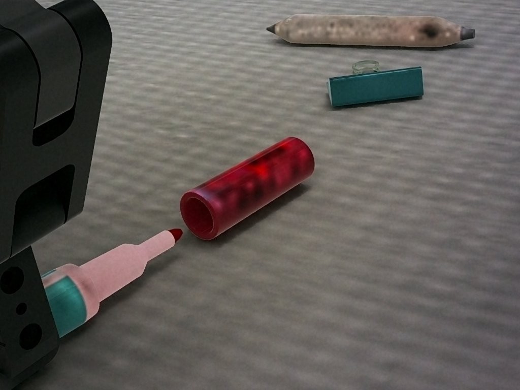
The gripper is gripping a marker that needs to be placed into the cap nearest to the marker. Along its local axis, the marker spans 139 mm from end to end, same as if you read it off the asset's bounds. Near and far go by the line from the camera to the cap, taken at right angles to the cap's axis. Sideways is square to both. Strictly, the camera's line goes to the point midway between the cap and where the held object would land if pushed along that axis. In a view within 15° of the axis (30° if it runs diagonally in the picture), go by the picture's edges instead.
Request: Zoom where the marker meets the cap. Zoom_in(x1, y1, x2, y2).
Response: zoom_in(100, 120, 250, 270)
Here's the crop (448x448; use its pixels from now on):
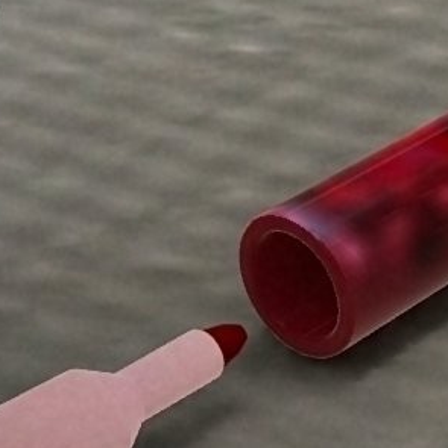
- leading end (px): (240, 332)
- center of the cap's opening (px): (292, 287)
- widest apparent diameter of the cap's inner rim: 118 px
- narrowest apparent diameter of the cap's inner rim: 70 px
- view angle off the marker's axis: 55 degrees
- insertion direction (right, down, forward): [0.66, -0.40, 0.64]
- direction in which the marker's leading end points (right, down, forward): [0.67, -0.39, 0.63]
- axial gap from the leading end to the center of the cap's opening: 7.2 mm
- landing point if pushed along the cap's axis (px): (292, 301)
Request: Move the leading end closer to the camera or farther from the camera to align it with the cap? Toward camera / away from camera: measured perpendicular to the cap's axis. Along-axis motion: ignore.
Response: closer
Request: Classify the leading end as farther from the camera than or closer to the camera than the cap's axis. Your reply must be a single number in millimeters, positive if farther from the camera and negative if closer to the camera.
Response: 1.2
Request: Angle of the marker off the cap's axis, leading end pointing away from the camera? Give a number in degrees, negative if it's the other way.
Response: 0
